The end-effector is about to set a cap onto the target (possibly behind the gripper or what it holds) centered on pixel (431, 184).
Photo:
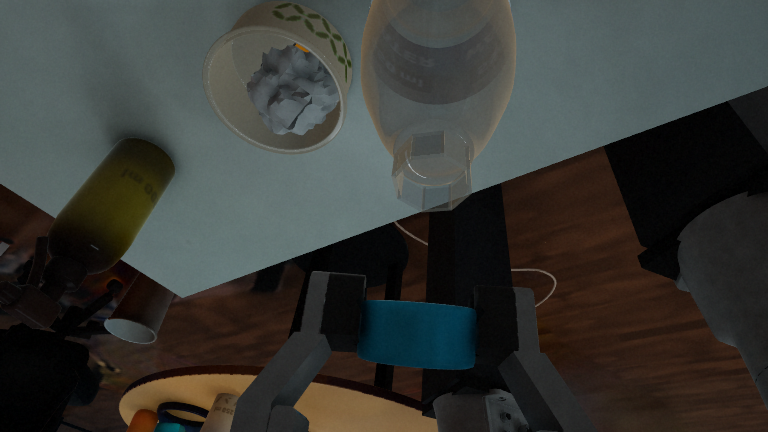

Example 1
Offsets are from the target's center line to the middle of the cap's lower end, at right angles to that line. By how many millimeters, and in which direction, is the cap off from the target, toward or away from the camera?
10.1 mm away from the camera
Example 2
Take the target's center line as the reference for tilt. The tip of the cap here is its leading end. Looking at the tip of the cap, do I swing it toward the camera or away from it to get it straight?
Away
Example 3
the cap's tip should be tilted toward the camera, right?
no
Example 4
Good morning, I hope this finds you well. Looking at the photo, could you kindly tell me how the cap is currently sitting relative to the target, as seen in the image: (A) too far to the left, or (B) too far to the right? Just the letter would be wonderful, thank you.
A
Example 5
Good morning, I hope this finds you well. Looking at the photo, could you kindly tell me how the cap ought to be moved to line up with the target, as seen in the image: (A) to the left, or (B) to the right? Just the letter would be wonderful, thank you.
B
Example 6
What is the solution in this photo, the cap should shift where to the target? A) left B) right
B
